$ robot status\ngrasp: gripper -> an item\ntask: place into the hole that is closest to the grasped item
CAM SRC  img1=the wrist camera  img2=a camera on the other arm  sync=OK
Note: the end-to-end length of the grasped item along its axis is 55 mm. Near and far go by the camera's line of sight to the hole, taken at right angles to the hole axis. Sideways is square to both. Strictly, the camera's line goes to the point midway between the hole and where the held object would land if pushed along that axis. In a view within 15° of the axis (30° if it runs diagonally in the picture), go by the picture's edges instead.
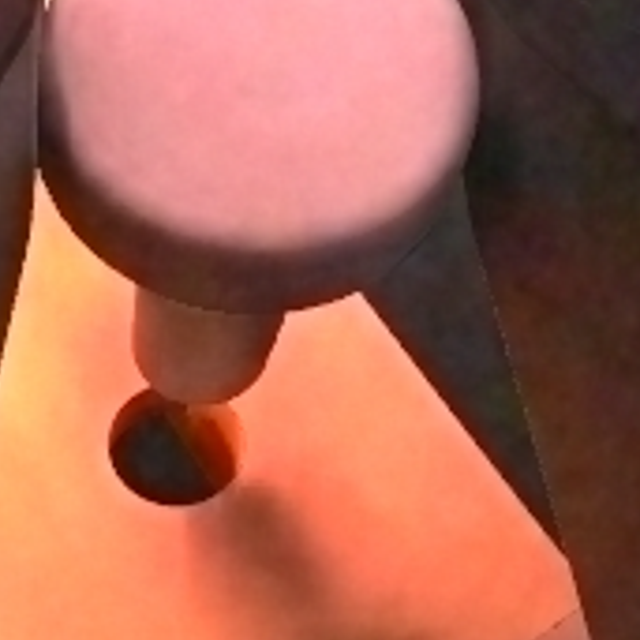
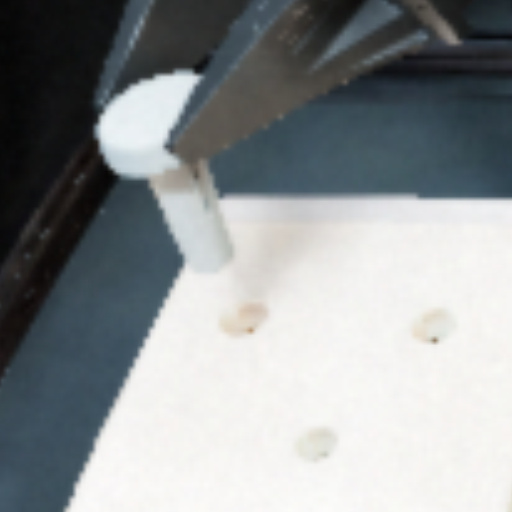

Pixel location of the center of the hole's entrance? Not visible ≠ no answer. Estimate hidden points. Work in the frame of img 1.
(176, 443)
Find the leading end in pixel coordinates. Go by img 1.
(200, 344)
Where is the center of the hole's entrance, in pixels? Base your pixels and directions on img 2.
(244, 317)
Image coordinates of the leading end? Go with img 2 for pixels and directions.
(212, 259)
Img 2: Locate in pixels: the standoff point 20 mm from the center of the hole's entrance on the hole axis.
(226, 268)
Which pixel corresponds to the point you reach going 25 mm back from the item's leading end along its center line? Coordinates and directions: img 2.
(186, 193)
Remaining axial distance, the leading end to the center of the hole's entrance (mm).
25.7 mm
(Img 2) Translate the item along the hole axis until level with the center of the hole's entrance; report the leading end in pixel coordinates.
(235, 322)
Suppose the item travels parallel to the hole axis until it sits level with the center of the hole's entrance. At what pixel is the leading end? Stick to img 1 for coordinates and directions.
(183, 421)
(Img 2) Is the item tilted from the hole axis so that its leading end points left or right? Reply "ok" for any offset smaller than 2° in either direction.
ok
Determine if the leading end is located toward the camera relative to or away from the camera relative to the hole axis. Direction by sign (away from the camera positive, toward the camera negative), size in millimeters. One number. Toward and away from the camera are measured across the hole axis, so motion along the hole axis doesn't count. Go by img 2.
-0.5
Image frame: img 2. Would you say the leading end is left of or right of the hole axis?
Left
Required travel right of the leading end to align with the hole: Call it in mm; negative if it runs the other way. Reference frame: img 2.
3.0
